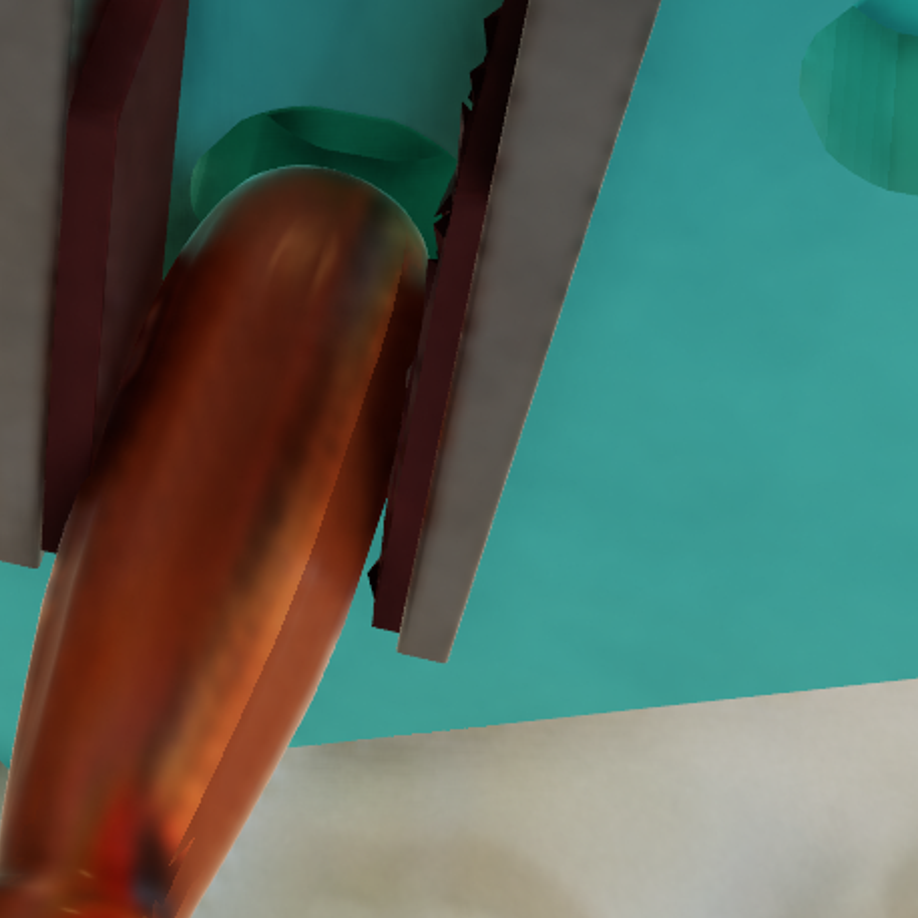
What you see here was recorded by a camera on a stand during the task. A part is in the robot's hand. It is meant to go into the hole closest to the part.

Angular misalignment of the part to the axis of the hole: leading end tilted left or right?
Right
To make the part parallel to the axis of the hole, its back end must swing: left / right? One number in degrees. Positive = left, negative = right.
-6
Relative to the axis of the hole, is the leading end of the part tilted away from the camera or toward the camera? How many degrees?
Toward, 8 degrees
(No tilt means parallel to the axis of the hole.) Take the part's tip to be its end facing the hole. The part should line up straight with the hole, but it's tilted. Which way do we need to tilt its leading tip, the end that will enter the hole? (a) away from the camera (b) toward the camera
a
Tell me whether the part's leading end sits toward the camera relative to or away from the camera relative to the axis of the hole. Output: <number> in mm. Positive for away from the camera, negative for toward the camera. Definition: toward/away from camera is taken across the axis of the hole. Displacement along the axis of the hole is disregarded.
-3
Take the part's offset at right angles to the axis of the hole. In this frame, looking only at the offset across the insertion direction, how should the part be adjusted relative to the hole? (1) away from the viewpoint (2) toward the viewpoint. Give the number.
1
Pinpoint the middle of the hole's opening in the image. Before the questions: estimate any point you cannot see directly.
(338, 212)
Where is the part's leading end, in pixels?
(338, 204)
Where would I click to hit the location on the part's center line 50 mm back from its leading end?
(115, 821)
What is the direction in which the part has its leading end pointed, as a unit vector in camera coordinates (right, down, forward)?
[0.29, -0.81, 0.51]
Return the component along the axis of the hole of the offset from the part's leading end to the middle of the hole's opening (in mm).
2 mm
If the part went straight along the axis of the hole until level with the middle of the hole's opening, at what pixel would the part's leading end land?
(342, 186)
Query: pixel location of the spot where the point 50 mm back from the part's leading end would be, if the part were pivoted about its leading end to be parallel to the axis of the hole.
(205, 797)
